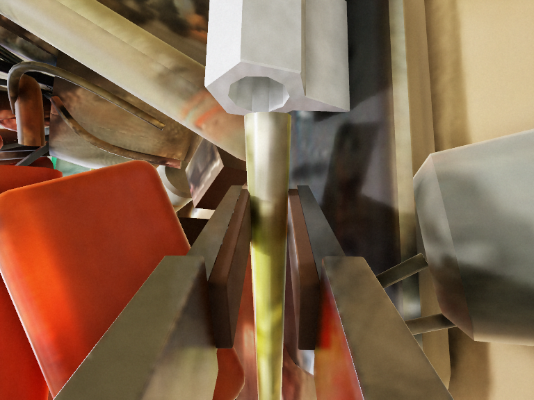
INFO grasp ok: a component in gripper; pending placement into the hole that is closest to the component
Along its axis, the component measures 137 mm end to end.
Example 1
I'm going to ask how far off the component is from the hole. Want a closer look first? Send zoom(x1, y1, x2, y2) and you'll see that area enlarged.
zoom(90, 20, 390, 320)
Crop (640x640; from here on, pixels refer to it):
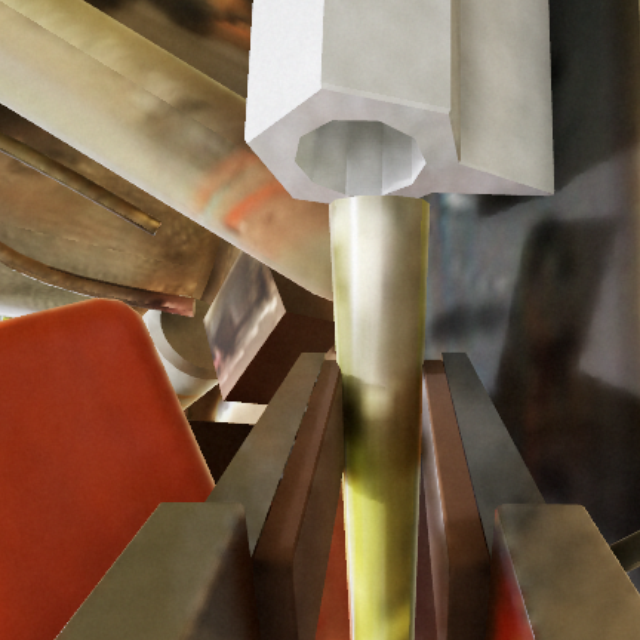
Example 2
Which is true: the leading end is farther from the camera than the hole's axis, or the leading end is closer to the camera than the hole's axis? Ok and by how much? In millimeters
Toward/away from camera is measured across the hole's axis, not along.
Closer, 2.4 mm
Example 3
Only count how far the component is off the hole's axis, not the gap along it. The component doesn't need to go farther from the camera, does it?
Yes, it does.
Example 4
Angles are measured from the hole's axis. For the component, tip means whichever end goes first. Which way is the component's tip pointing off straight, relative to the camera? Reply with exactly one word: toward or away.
toward
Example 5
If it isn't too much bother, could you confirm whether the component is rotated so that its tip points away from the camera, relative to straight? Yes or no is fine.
No
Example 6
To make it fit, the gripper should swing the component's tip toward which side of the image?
Right
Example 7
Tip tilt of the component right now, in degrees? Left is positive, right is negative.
+2°
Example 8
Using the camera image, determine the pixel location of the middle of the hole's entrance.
(360, 162)
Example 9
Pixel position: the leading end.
(379, 204)
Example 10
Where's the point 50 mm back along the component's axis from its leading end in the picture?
(381, 533)
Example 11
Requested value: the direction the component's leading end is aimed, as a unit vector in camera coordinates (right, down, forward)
[-0.01, -0.99, -0.17]
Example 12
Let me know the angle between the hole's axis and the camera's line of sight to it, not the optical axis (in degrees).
59°
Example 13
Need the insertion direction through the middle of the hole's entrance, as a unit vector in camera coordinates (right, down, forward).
[0.02, -0.99, 0.15]
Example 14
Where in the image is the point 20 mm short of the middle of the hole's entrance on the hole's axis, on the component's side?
(356, 291)
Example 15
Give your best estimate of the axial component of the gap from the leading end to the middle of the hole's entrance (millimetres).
7.8 mm
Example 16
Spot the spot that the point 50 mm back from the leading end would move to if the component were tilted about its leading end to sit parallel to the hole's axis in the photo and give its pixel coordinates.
(371, 568)
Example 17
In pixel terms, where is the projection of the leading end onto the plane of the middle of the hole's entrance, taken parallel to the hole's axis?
(380, 153)
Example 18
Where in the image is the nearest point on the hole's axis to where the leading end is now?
(358, 211)
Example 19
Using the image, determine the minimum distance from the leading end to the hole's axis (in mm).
3.8 mm
